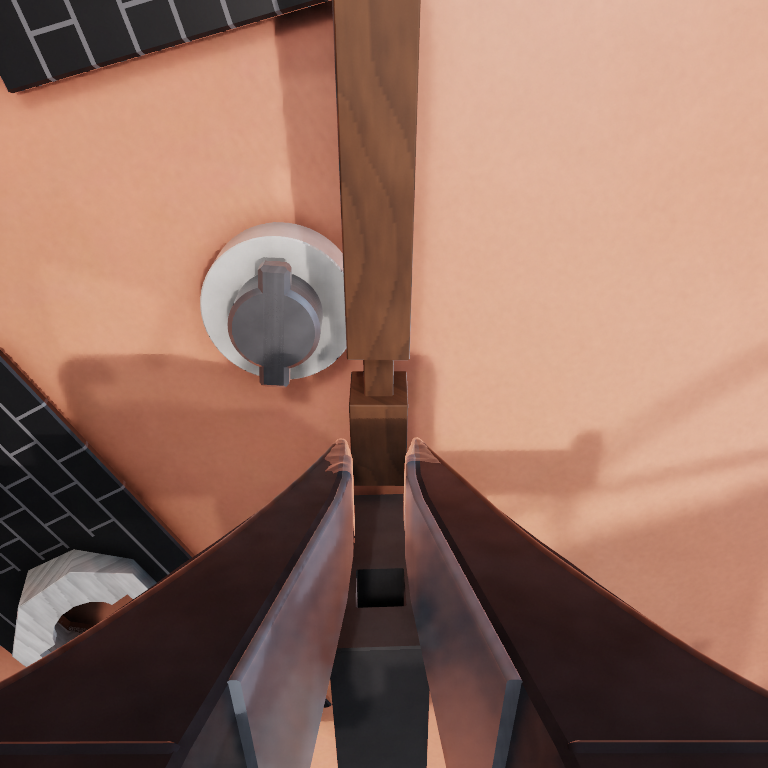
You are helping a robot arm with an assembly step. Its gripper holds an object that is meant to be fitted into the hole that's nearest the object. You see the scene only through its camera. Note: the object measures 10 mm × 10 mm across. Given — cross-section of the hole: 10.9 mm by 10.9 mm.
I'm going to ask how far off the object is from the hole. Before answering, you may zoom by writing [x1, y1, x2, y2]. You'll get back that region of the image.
[180, 240, 580, 640]
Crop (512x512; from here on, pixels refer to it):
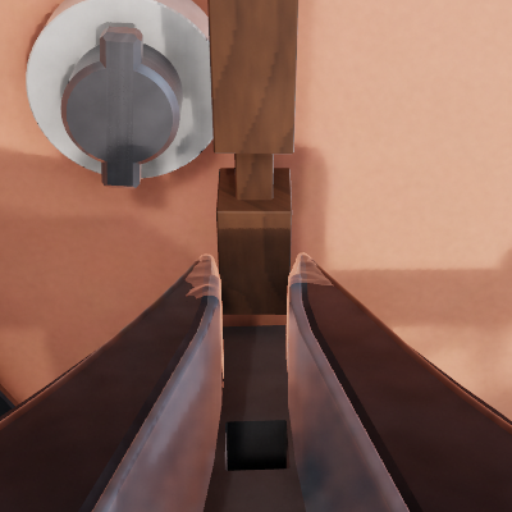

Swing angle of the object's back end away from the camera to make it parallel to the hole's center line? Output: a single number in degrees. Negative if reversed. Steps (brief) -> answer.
If it were straight, the object would be seen about 52° from end-on
It's seen about 45° from end-on
Its back end leans 52 - 45 = 7° toward the camera, so its leading end points away from the camera
Answer: 7

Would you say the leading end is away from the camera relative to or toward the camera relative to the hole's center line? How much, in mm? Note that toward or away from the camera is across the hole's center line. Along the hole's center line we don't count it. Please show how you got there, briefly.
Leading end at (254, 291), hole at (256, 444)
Gap along the axis ≈ 34.3 mm
Pushed straight in, it lands at (258, 451)
Its miss has a component of 7.4 px toward the camera
Scale that way ≈ 4.52 px/mm
Offset = 7.4 / 4.52 = 1.6 mm
Answer: Toward, 1.6 mm

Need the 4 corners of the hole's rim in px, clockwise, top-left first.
(225, 421), (286, 419), (290, 468), (224, 470)

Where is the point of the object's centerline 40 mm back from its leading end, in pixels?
(253, 54)

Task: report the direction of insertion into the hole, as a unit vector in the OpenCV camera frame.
[0.01, 0.87, 0.50]

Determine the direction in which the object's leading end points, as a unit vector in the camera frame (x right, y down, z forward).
[0.00, 0.79, 0.61]

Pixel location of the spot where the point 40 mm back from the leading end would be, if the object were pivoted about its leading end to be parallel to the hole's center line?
(249, 37)
